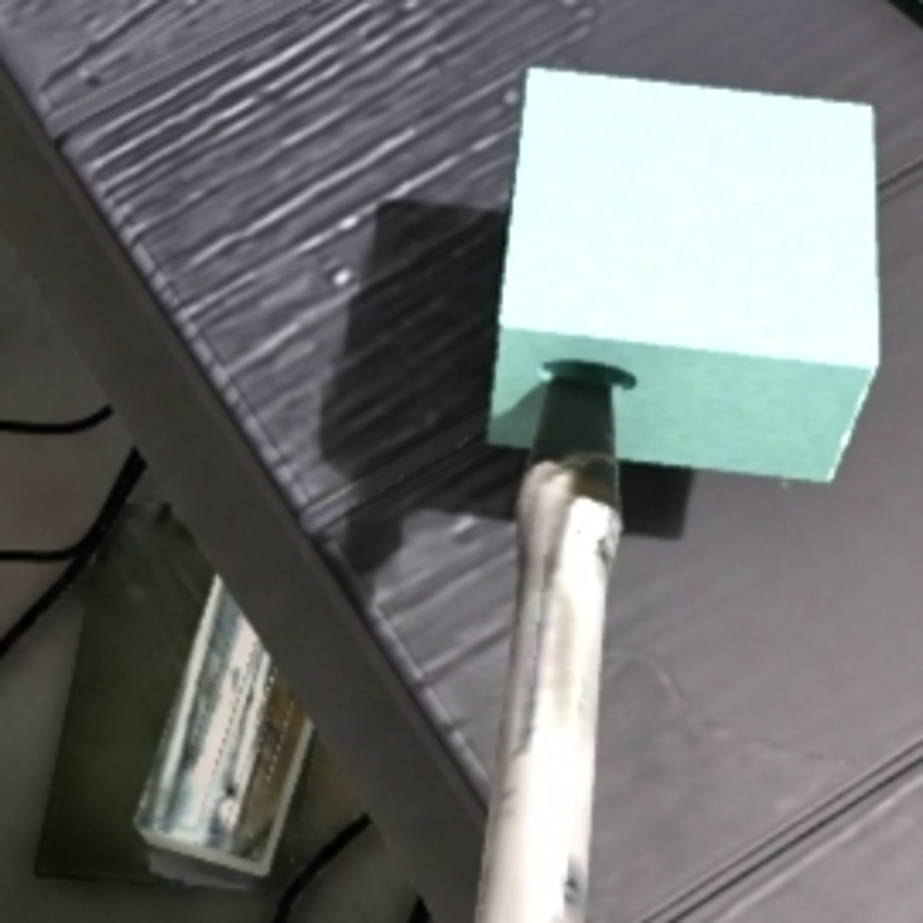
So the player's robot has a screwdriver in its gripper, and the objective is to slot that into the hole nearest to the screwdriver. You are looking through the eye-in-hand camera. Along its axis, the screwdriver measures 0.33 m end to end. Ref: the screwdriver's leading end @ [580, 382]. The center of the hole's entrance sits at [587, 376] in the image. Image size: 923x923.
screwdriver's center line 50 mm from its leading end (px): [551, 704]
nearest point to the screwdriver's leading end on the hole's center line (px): [586, 383]
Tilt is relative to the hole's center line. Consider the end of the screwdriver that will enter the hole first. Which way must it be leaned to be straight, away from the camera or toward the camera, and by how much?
Toward the camera, 22°
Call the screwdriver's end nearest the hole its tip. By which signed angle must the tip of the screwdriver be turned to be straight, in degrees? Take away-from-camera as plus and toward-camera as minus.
-22°
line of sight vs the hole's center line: 50°
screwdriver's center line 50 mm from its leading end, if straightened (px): [541, 855]
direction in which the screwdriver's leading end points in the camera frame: [0.11, -0.61, 0.79]
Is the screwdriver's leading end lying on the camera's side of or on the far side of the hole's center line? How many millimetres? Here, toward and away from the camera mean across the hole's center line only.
camera's side, 0.1 mm
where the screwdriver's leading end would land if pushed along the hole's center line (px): [581, 375]
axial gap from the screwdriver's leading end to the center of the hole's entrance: 0.9 mm
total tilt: 22°
